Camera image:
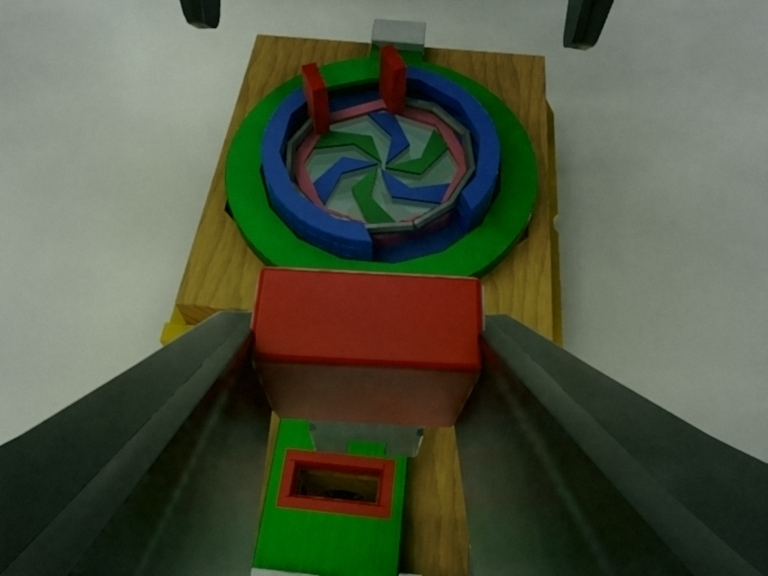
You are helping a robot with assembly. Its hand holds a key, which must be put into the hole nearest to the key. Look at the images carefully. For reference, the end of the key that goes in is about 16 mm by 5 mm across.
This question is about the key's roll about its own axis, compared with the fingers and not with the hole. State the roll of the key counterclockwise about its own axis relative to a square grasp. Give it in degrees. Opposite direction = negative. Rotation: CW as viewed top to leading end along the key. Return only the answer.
-2

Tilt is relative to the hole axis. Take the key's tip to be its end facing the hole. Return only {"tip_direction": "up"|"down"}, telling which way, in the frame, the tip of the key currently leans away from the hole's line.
{"tip_direction": "up"}

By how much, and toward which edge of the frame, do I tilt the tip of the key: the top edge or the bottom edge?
4° toward the bottom edge

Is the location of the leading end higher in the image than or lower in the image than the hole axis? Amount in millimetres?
1.3 mm lower

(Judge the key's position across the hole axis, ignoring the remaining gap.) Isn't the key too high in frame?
No

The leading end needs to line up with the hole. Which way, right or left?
left

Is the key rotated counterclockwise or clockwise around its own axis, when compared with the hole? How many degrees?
3° counterclockwise

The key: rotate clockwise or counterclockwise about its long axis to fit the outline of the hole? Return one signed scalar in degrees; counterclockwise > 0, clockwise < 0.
-3

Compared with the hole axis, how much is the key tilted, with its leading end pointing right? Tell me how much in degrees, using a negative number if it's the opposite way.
-1

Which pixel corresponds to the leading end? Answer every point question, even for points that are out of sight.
(366, 444)

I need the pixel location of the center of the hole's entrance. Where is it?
(336, 482)

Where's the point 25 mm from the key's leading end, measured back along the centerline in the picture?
(367, 399)

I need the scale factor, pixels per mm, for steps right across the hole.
4.9

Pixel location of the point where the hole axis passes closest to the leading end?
(326, 436)

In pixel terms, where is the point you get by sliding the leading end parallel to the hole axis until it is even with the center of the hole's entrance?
(368, 489)
